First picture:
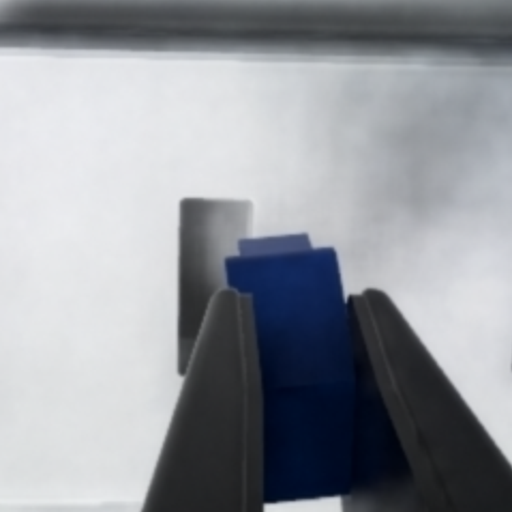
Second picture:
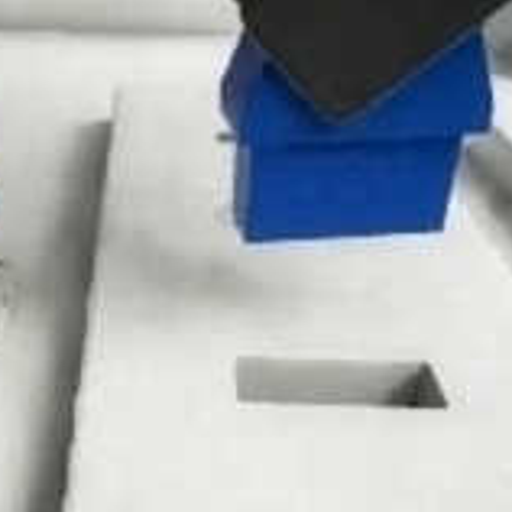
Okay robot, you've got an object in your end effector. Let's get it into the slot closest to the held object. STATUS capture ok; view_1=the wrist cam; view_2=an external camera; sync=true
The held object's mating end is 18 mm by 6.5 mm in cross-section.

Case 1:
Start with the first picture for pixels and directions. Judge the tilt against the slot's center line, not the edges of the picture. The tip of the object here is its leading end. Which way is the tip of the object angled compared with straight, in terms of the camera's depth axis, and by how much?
Away from the camera, 2°
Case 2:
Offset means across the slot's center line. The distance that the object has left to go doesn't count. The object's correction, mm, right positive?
-6 mm
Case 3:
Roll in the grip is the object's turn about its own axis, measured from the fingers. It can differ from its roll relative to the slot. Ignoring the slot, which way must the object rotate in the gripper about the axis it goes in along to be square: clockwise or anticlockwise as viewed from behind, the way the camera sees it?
clockwise
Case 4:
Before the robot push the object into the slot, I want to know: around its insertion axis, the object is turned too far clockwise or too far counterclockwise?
Too far counterclockwise
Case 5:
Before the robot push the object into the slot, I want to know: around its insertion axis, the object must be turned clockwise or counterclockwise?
Clockwise
